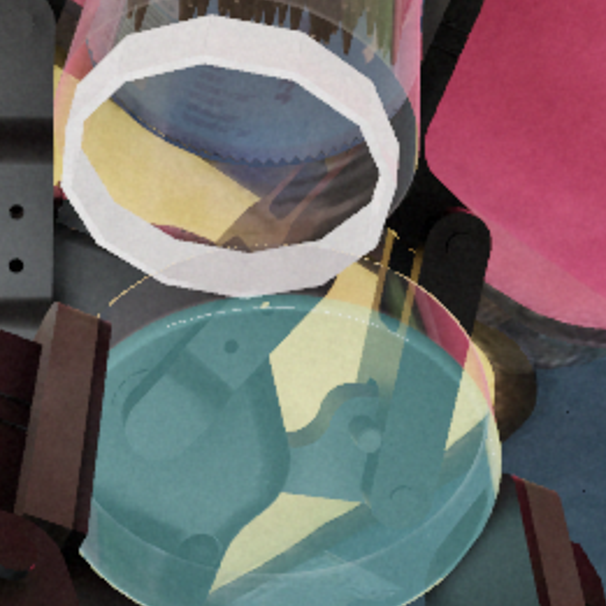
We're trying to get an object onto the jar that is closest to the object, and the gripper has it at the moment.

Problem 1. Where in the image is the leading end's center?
(273, 421)

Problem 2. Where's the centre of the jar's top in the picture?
(225, 187)

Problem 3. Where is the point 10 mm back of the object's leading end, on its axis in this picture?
(274, 474)

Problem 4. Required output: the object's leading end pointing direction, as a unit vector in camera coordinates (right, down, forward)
[0.01, -0.59, 0.81]

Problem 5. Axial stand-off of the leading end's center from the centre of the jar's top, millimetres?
40 mm

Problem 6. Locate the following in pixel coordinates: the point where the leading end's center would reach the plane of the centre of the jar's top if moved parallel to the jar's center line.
(300, 198)

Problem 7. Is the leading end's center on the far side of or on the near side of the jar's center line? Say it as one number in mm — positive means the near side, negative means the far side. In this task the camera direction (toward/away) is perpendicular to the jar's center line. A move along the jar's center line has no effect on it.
0

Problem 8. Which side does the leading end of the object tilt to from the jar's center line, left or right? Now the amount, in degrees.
5 degrees left

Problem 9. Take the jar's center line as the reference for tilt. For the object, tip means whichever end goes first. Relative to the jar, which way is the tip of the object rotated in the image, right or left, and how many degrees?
Left, 5 degrees

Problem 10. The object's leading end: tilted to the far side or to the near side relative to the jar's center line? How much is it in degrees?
14 degrees to the far side

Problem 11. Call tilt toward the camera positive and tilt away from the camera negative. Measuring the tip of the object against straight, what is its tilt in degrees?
-14°

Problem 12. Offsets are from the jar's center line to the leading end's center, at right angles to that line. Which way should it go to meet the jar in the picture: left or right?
Left

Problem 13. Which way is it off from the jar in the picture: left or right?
Right
